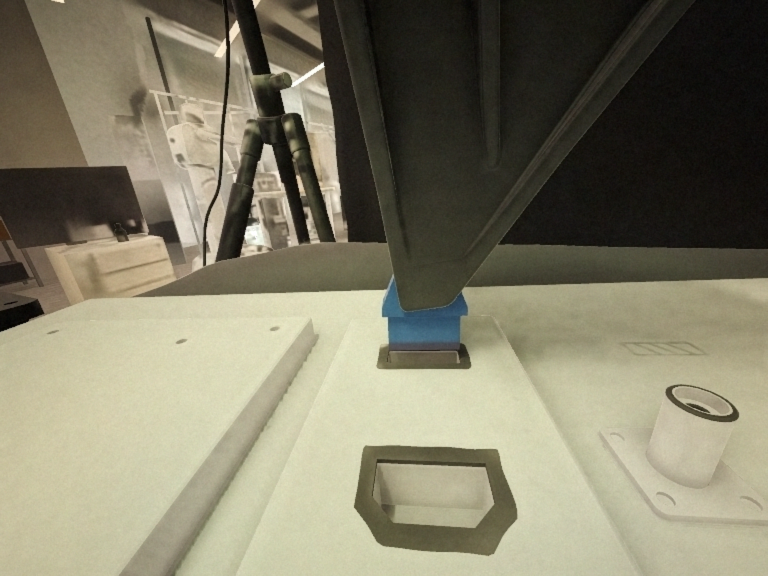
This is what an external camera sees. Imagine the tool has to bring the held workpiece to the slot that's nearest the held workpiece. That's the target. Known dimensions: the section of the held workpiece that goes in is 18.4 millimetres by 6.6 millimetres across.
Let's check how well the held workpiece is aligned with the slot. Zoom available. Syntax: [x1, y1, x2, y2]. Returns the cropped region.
[360, 270, 490, 400]
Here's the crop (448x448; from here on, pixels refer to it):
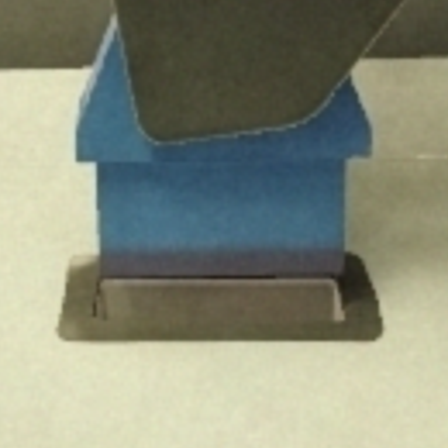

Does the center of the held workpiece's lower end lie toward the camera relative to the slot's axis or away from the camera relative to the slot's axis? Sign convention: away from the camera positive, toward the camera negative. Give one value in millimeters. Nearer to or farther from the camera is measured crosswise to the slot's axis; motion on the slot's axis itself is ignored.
0.1

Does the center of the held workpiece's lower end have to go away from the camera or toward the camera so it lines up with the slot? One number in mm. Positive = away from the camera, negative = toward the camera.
-0.1

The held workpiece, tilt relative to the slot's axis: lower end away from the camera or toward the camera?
Toward

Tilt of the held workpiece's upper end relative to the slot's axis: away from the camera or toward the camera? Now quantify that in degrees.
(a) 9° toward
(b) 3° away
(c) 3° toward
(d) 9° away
d

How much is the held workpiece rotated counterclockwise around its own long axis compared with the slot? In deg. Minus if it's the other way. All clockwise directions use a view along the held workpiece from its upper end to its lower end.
4

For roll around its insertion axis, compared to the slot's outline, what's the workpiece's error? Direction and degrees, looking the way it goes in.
Counterclockwise 4°

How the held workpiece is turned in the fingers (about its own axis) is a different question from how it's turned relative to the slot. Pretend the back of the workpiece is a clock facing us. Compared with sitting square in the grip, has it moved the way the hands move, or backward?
It has moved backward, 5°.

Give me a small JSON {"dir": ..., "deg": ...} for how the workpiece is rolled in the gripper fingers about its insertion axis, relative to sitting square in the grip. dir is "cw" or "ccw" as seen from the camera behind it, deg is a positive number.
{"dir": "ccw", "deg": 5}
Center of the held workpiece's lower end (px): (216, 259)
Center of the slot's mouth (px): (216, 294)
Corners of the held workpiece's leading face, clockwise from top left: (100, 245), (326, 241), (344, 274), (98, 278)
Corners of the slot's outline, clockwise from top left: (99, 269), (335, 268), (348, 321), (90, 321)
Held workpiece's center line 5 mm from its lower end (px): (216, 198)
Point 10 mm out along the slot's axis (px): (213, 181)
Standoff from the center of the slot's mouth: 3.2 mm
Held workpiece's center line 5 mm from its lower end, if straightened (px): (215, 202)
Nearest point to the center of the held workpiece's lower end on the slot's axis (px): (215, 259)
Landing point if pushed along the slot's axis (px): (217, 293)
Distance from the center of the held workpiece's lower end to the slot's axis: 0.1 mm
